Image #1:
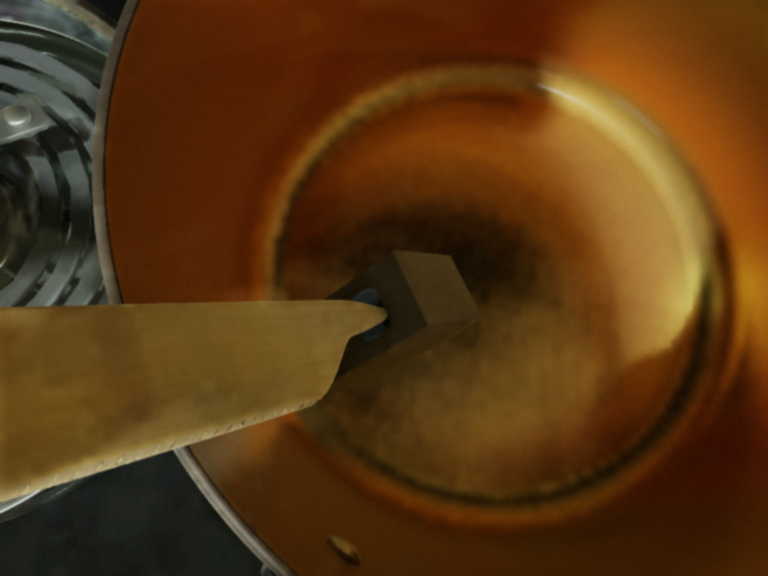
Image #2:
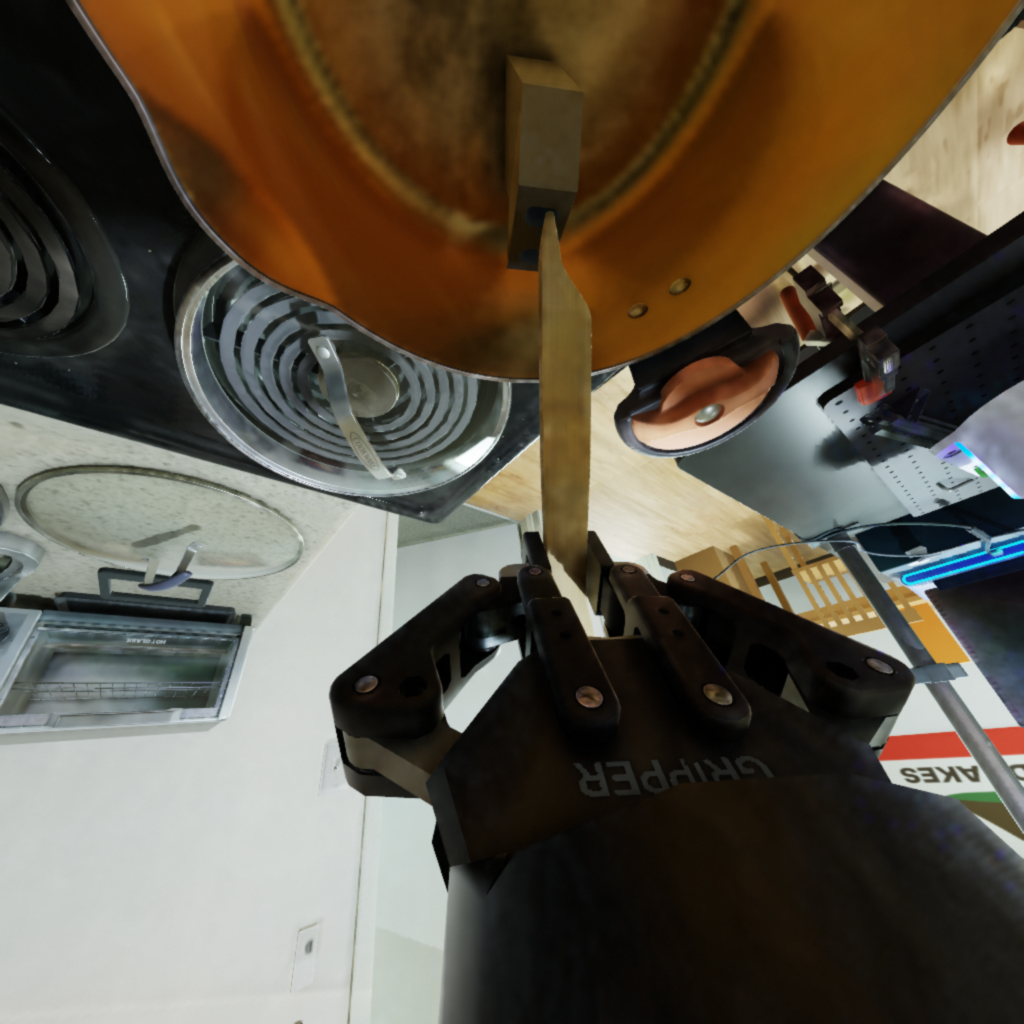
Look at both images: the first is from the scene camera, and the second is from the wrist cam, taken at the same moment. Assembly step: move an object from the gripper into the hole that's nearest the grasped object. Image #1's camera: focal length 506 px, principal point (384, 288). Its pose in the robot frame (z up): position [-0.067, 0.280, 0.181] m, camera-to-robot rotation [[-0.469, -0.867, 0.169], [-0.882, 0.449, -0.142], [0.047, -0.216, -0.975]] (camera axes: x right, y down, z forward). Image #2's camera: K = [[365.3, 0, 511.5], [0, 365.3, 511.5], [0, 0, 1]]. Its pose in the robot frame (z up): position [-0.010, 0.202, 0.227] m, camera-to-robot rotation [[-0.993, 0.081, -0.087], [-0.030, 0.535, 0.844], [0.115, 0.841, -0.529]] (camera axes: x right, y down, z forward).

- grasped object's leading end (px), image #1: (380, 316)
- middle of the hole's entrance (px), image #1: (368, 314)
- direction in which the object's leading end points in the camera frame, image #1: [0.48, 0.00, 0.88]
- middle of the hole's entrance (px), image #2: (541, 217)
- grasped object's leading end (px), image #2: (549, 214)
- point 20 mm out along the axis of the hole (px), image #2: (539, 266)
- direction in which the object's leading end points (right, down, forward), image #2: [-0.01, -1.00, -0.01]
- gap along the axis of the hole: 1.4 mm
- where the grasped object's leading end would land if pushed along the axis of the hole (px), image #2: (549, 211)
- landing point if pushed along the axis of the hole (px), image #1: (382, 315)

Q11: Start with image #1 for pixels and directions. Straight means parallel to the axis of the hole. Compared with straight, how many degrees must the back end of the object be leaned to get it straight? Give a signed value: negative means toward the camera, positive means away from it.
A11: +6°

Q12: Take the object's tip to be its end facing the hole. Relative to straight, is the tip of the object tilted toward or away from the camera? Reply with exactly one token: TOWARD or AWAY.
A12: AWAY

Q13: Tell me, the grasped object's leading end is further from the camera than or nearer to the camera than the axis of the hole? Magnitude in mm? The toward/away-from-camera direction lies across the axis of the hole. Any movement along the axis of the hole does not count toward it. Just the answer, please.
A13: 5.0 mm nearer
